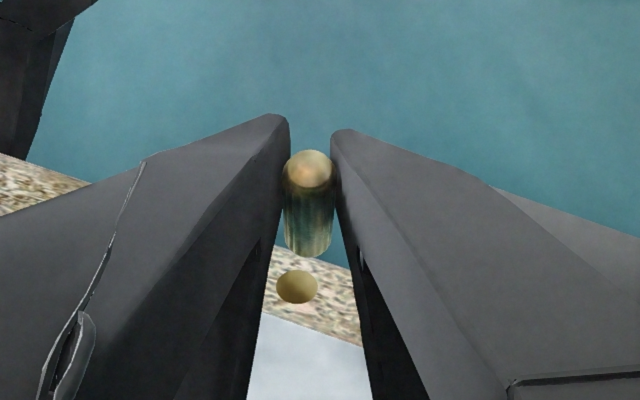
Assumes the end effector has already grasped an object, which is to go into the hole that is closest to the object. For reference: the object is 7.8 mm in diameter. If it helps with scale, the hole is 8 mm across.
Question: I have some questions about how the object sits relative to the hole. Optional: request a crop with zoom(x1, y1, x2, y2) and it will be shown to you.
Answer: zoom(100, 50, 450, 400)
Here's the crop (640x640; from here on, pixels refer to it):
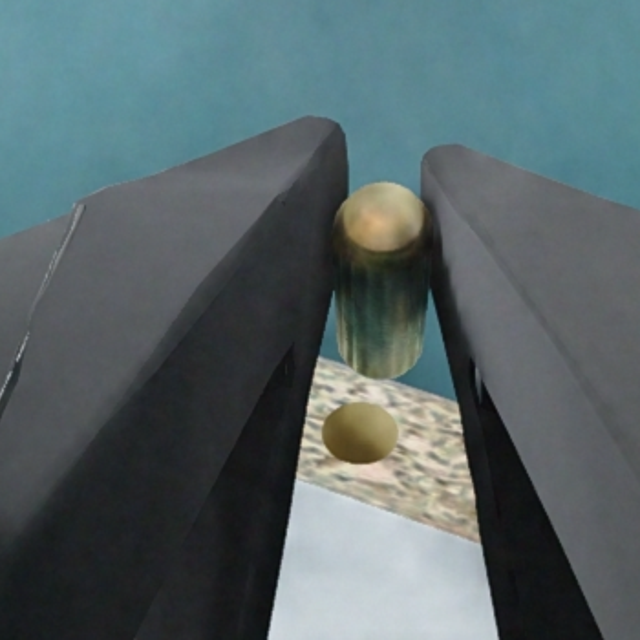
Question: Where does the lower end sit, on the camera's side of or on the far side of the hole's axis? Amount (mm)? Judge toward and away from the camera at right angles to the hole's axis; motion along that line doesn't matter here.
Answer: camera's side, 5 mm
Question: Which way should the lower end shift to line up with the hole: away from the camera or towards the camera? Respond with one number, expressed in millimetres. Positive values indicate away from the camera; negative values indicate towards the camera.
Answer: 5
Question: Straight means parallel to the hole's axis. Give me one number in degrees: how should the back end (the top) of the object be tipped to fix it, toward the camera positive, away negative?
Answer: -15.5°
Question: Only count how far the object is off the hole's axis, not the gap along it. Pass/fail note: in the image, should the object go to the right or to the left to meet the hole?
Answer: To the left
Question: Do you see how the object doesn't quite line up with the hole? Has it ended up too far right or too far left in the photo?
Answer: It's ended up too far right.
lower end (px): [380, 349]
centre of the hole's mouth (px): [360, 433]
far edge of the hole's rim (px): [360, 402]
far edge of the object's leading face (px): [380, 314]
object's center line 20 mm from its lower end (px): [382, 245]
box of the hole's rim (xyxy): [321, 402, 398, 465]
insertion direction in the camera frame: [-0.03, 0.68, 0.73]
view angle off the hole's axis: 36.0°
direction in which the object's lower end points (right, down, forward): [-0.02, 0.46, 0.89]
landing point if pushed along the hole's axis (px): [376, 472]
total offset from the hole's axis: 5 mm
